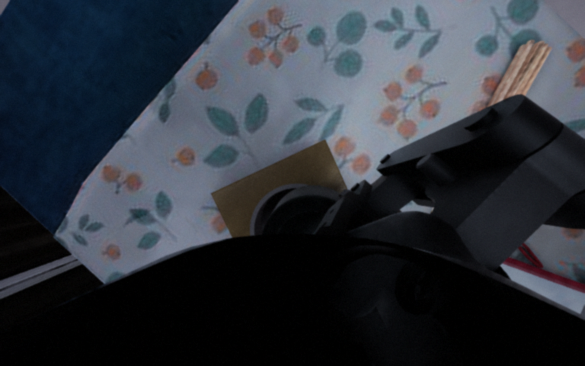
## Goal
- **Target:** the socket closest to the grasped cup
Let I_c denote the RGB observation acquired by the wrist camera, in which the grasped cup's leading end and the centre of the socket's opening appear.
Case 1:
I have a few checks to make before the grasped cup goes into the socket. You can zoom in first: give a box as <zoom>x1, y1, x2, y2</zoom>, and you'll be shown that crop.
<zoom>200, 120, 410, 330</zoom>
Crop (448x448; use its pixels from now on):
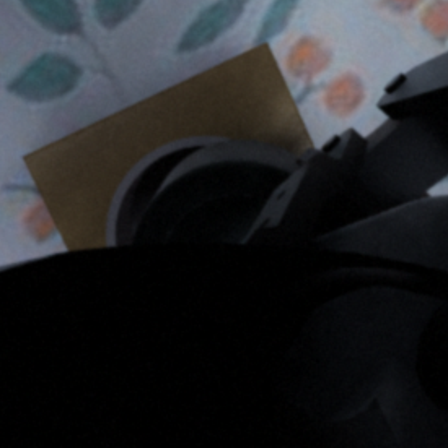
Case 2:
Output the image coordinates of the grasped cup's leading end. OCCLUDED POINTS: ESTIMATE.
(242, 234)
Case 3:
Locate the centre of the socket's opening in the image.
(206, 237)
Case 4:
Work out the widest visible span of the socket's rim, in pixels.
186
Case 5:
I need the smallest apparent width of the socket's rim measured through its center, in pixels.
179
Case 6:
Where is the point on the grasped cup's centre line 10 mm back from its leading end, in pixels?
(241, 240)
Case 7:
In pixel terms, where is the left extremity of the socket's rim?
(115, 239)
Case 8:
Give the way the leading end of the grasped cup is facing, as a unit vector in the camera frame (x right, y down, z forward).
[0.14, 0.01, 0.99]
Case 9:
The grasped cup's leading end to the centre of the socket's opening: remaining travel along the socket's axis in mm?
5.3 mm
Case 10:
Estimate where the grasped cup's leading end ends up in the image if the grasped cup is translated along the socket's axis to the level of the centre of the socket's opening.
(241, 229)
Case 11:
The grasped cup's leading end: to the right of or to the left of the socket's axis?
right
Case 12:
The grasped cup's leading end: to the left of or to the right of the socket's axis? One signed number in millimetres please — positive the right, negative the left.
14.9
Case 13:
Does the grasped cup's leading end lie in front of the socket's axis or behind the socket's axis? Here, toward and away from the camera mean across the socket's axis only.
in front
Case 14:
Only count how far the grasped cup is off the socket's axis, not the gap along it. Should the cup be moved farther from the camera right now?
Yes
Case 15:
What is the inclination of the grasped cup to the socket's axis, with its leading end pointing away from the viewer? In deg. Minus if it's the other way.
5
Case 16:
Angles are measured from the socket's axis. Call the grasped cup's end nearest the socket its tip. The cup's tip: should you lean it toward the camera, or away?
toward
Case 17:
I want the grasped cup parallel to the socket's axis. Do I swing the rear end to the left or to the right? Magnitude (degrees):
5° right
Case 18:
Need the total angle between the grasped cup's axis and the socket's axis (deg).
7
